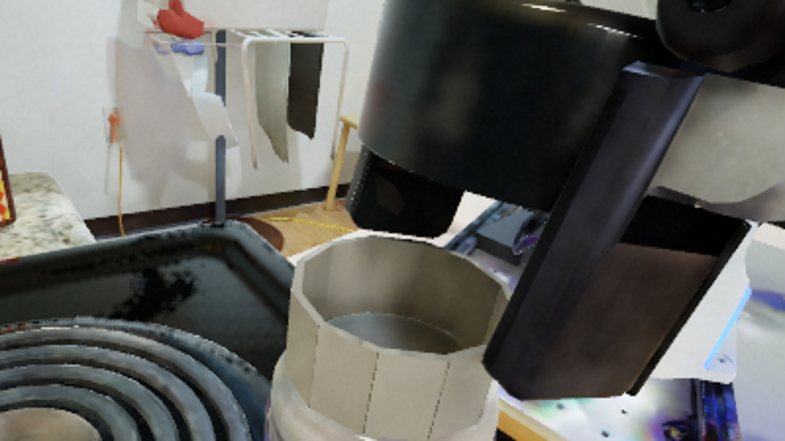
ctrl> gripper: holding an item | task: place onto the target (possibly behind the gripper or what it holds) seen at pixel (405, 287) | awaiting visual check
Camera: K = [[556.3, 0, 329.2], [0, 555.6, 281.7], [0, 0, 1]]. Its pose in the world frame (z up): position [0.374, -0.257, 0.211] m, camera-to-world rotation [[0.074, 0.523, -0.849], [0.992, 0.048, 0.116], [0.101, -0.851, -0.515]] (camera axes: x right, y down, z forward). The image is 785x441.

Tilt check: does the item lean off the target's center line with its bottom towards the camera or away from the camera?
Towards
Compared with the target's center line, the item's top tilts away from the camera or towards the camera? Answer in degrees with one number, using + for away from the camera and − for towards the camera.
4
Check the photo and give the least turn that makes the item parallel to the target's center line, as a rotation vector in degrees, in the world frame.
[6, 2, 0]
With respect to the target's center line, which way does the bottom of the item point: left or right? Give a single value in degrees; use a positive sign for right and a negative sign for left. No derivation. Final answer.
-5
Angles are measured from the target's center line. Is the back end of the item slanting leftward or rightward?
It slants rightward.
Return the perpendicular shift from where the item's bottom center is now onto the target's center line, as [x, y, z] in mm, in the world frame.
[-3.5, -9.8, 0.0]
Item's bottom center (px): [502, 167]
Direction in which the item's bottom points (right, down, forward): [-0.19, 0.86, 0.47]
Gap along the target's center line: 2.3 cm
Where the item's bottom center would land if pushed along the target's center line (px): [466, 300]
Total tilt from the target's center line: 6°
